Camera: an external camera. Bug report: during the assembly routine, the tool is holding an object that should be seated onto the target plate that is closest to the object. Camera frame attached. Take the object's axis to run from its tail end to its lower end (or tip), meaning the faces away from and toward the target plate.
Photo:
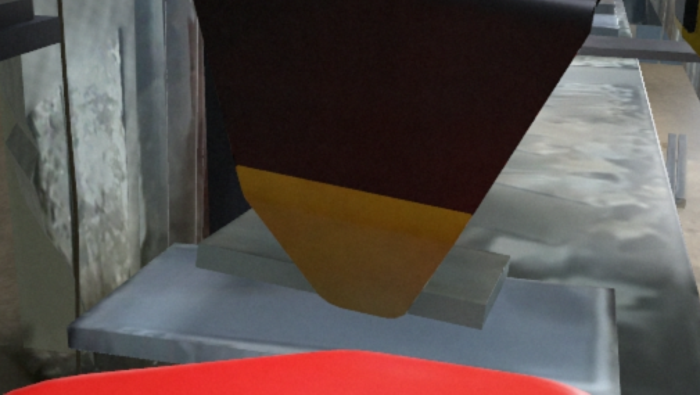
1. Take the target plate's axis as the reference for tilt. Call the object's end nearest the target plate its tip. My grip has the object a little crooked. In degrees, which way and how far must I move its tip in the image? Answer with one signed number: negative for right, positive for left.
-7°

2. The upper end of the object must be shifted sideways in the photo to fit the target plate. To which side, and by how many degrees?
Left, 7°

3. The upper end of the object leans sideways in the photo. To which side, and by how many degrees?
Right, 7°

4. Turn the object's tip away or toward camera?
away

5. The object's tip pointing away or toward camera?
toward
